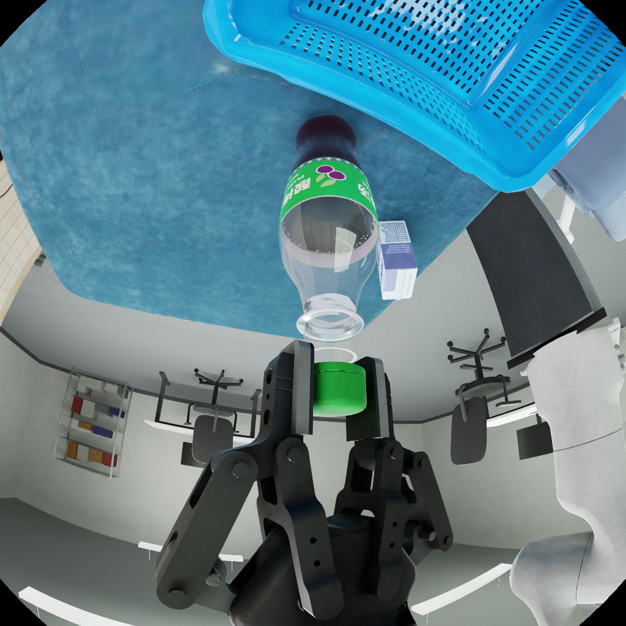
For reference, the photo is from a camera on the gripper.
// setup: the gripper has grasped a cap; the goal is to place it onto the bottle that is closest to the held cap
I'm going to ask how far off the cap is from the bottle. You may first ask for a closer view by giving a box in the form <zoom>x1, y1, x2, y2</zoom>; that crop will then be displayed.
<zoom>280, 310, 380, 410</zoom>
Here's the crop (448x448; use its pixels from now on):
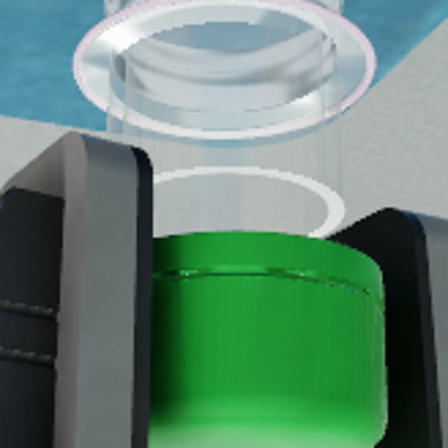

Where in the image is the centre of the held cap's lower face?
(227,284)

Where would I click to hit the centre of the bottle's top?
(224,215)

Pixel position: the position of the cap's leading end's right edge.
(381,280)

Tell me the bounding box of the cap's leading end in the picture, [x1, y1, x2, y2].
[73, 229, 381, 327]

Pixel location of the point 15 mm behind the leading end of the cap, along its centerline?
(229,432)

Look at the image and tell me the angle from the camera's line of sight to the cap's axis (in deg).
72 degrees

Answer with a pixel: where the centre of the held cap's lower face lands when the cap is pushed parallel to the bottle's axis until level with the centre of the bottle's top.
(227,204)

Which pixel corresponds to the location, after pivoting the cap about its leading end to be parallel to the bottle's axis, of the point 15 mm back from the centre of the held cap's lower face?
(226,432)

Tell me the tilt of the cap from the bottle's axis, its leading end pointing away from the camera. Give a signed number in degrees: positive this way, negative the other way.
0

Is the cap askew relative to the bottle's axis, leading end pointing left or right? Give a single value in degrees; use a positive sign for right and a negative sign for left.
-1

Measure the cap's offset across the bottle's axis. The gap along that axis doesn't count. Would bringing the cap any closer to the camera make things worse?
Yes
